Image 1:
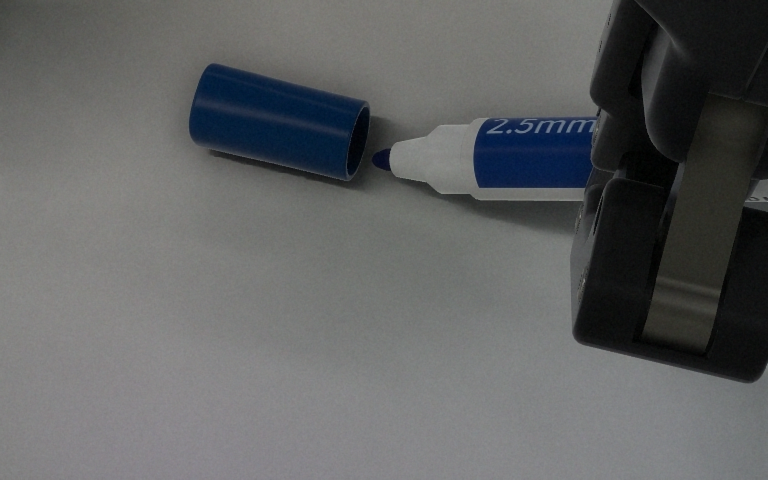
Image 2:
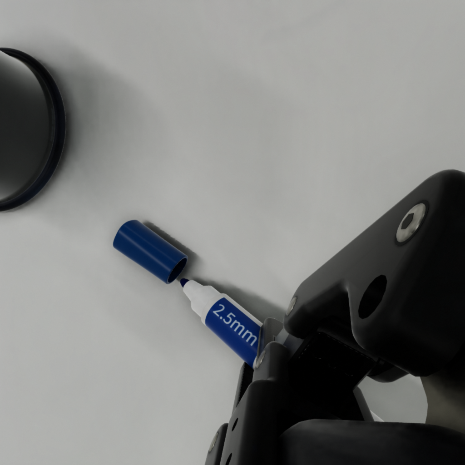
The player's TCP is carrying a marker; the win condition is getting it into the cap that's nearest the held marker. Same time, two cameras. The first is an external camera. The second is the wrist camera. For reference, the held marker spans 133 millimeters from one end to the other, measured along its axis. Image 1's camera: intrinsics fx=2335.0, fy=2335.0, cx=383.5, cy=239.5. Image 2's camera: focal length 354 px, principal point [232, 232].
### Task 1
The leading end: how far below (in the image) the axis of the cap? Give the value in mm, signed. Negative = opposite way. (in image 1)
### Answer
2.9
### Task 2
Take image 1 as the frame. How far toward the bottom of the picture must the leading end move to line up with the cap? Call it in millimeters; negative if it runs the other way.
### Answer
-2.9
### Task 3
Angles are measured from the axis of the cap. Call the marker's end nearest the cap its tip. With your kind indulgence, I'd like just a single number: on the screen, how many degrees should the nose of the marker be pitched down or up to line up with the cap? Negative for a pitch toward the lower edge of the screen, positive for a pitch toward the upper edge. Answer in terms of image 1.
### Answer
+12°
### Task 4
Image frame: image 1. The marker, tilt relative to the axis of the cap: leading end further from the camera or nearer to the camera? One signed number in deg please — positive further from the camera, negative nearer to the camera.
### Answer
21
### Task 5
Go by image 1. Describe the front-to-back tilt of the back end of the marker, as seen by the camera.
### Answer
Leaning toward the camera
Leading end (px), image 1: [372, 159]
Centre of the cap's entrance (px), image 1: [358, 141]
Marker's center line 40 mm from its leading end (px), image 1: [555, 158]
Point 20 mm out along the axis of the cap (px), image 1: [456, 164]
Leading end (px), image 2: [181, 279]
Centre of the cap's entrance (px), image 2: [177, 270]
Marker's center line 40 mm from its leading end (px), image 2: [240, 330]
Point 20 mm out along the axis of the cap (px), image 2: [212, 294]
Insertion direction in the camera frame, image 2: [-0.82, -0.54, 0.20]
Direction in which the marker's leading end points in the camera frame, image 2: [-0.69, -0.44, 0.58]
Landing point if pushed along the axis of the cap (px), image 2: [175, 275]
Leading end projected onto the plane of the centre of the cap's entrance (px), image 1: [354, 155]
